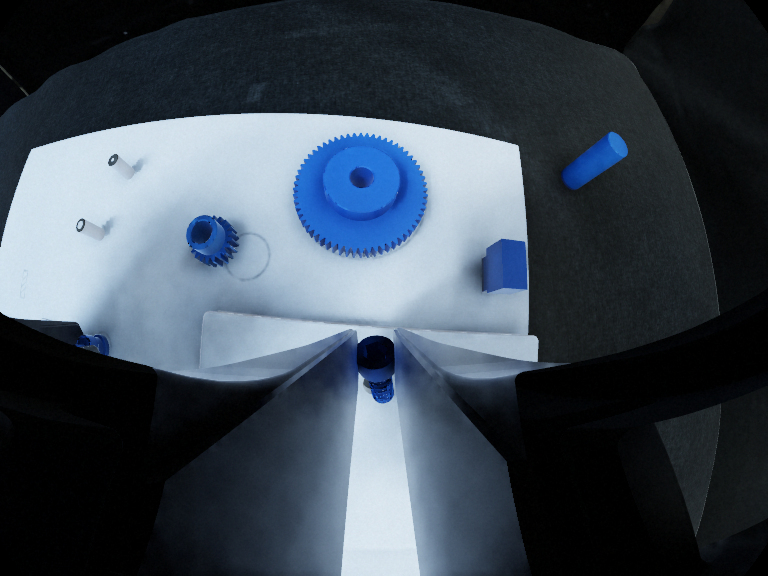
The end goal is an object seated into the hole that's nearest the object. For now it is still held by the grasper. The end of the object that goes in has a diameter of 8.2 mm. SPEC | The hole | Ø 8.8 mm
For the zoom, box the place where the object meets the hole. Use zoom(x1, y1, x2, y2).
zoom(320, 330, 480, 490)
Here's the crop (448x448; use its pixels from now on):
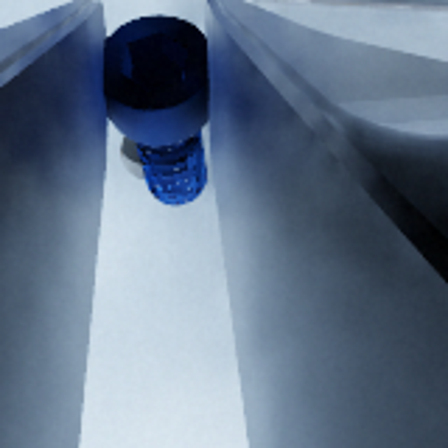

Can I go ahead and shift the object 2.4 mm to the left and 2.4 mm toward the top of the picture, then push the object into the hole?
No. Tilt the object's rear end 10° to the right and 37° toward the bottom of the picture, pivoting on its leading end. Then make that move, and guide it straight in.

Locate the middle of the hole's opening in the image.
(152, 150)

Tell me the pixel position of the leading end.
(176, 178)

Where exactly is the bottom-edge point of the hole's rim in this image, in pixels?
(152, 180)

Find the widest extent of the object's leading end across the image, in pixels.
62 px

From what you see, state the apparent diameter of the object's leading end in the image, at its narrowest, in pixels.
54 px

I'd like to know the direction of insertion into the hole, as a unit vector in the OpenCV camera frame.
[-0.11, 0.15, 0.98]

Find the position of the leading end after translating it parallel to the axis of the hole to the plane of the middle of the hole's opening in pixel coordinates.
(169, 165)

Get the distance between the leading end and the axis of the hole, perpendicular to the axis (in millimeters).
3.4 mm
